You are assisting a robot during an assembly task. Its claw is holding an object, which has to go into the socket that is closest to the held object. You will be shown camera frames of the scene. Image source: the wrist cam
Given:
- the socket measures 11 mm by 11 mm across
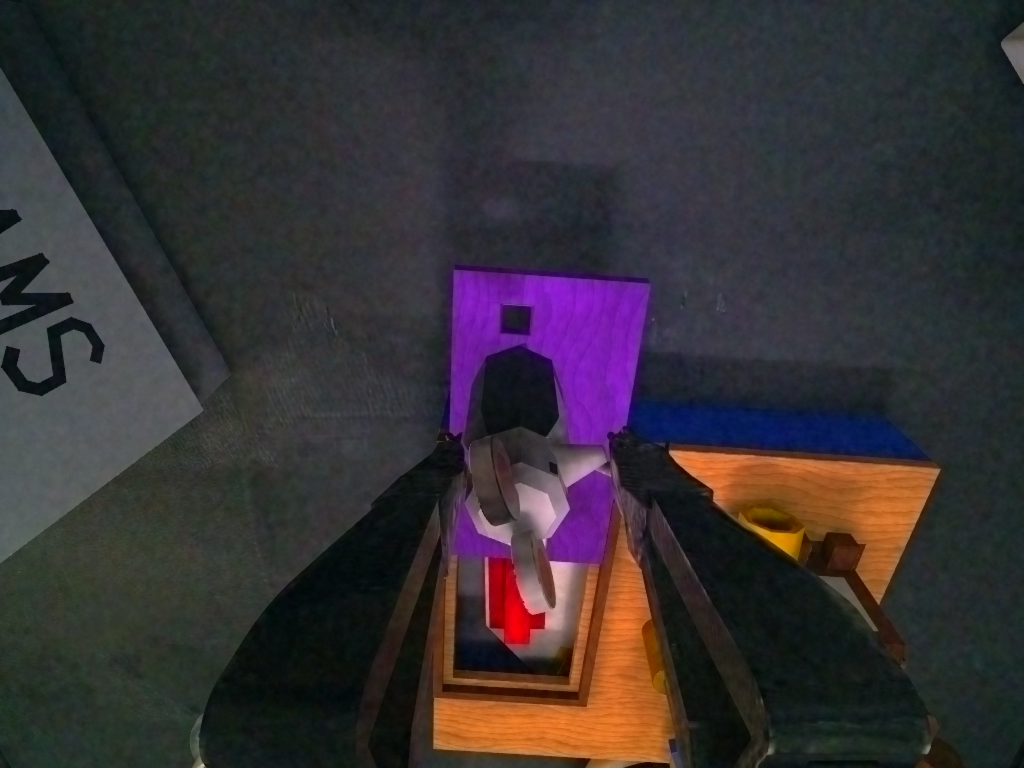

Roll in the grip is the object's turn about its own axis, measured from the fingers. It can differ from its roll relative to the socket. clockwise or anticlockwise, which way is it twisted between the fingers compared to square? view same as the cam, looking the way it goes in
anticlockwise

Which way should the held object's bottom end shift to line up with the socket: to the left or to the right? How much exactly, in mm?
Left, 0.4 mm
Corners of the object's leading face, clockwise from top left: (501, 348), (524, 341), (531, 361), (509, 368)
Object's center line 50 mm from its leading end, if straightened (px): (514, 428)

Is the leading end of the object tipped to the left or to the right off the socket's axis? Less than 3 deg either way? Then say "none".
none

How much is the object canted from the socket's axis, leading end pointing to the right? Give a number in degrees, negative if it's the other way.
-1
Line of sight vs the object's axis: 24 deg
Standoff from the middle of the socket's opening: 24.8 mm

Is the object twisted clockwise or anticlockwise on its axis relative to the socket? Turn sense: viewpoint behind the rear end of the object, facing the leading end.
Anticlockwise
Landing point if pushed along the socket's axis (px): (517, 329)
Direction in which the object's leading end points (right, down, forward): [0.01, -0.45, 0.89]
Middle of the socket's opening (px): (516, 320)
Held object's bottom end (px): (516, 355)
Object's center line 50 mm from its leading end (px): (517, 429)

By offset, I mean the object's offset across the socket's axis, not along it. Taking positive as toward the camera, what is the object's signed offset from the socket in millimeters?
-3.6 mm

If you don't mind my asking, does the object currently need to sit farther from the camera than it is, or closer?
closer

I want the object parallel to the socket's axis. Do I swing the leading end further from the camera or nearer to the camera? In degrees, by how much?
Further, 1 deg

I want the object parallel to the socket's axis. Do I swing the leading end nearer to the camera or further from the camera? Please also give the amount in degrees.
Further, 1 deg
